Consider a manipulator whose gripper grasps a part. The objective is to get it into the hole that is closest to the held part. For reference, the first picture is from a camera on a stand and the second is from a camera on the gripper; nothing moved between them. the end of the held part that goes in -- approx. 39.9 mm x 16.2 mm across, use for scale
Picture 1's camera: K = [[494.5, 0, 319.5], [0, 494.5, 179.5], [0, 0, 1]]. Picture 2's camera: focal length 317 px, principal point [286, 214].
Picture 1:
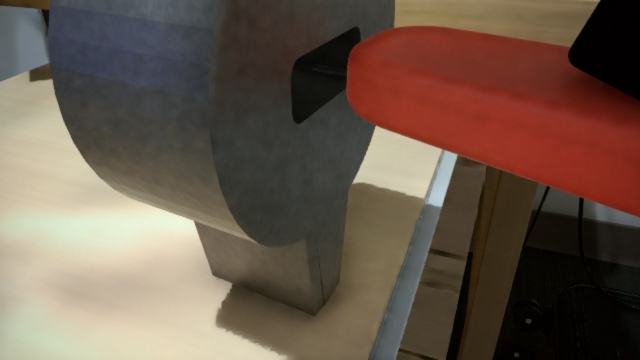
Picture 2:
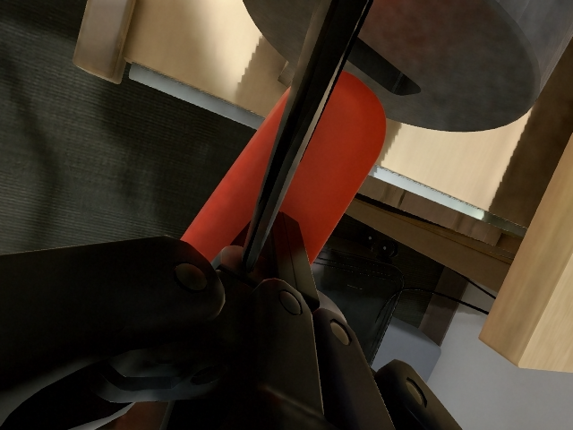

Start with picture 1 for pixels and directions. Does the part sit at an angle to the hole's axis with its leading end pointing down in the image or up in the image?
Up

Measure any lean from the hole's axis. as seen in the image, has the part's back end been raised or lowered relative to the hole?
it's been lowered.

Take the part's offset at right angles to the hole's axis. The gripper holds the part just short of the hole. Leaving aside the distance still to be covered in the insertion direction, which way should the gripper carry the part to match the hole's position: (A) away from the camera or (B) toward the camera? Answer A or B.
A

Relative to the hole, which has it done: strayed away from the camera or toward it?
toward

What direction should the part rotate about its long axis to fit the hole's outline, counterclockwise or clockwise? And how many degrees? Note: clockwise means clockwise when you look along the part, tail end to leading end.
Clockwise, 2°

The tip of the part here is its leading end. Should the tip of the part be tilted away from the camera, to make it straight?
No

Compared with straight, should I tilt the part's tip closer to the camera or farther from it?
Closer to the camera.

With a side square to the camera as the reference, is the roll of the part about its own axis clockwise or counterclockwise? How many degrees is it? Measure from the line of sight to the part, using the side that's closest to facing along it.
Counterclockwise, 24°
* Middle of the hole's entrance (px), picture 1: [329, 71]
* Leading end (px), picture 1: [362, 61]
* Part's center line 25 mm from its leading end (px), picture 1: [454, 83]
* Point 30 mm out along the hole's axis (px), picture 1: [436, 90]
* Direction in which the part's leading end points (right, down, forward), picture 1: [-0.82, -0.32, 0.47]
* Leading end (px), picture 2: [358, 86]
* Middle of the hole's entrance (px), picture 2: [369, 63]
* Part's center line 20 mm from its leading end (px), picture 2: [324, 137]
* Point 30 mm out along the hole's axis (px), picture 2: [329, 141]
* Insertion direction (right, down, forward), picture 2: [0.45, -0.89, -0.10]
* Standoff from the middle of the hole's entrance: 10.5 mm
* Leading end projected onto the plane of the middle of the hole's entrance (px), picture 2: [373, 56]
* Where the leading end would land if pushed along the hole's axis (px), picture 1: [326, 56]
